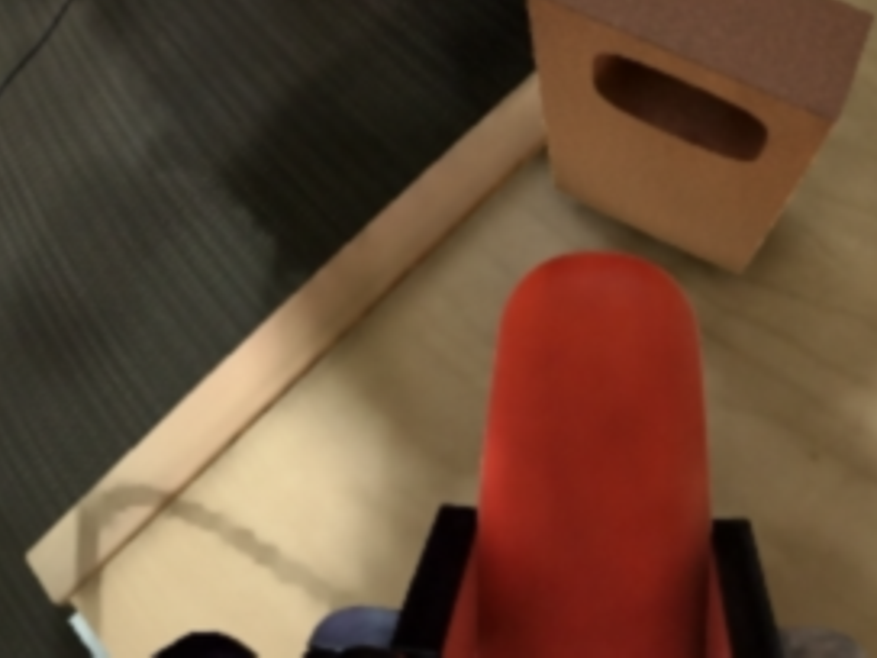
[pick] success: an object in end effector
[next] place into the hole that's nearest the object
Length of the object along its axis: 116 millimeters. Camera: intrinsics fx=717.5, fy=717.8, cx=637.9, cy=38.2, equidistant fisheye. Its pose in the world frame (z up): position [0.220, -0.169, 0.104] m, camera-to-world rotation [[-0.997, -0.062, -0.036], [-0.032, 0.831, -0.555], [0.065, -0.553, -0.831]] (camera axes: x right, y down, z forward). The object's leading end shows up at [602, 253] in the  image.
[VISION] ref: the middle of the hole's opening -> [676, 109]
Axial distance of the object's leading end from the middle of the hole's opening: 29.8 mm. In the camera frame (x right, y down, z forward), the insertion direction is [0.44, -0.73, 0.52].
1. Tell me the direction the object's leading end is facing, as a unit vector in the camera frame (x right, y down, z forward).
[0.02, -0.92, 0.40]
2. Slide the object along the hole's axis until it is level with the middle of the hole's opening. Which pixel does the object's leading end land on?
[673, 120]
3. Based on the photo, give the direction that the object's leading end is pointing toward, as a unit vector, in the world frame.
[0.02, -0.98, 0.17]
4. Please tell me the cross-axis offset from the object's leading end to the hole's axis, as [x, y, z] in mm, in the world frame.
[-0.2, 0.1, 4.6]
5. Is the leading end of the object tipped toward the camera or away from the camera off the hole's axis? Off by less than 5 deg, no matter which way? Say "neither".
toward
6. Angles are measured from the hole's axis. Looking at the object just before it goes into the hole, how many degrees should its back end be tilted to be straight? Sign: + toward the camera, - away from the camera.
+8°
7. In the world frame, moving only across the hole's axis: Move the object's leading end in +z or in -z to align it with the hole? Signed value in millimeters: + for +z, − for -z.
4.6
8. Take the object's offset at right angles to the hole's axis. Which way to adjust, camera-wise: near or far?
Near.
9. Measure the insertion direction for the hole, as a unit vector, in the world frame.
[-0.41, -0.91, 0.00]
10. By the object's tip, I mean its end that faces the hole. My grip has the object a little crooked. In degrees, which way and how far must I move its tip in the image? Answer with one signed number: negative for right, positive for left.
-26°
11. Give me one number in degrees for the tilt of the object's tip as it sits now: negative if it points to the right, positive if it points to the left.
+26°
